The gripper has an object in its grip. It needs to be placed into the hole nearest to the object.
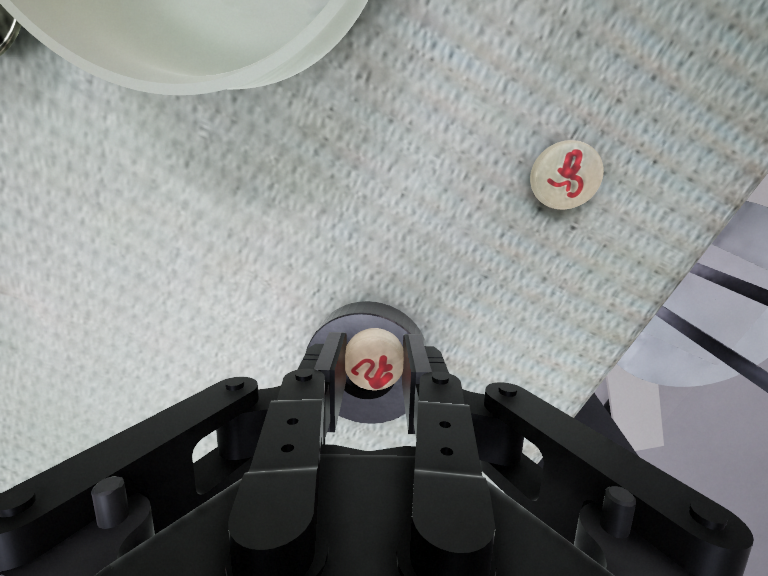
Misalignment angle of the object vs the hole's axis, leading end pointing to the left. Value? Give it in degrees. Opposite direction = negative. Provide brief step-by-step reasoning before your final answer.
Leading end at (374, 352)
10 mm back along its center line: (374, 364)
If it were straight, that would be at (371, 364)
The difference has a component of 2.9 px to the right
At about 2.52 px/mm, that's 2.9 / 2.52 = 1.2 mm
Its tail end leans asin(1.2 / 10) = 7° that way, so its leading end points to the left
=> 7

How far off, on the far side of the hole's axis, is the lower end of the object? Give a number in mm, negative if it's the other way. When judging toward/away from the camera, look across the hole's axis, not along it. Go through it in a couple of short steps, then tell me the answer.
Leading end at (374, 352), hole at (364, 371)
Gap along the axis ≈ 7.4 mm
Pushed straight in, it lands at (377, 344)
Its miss has a component of 29.4 px nearer to the camera
Scale that way ≈ 1.98 px/mm
Offset = 29.4 / 1.98 = 14.8 mm
=> -14.8

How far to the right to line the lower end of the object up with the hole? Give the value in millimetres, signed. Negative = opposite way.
-1.7
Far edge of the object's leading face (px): (367, 376)
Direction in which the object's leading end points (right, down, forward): [0.00, -0.33, 0.94]
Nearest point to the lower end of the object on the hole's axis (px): (362, 380)
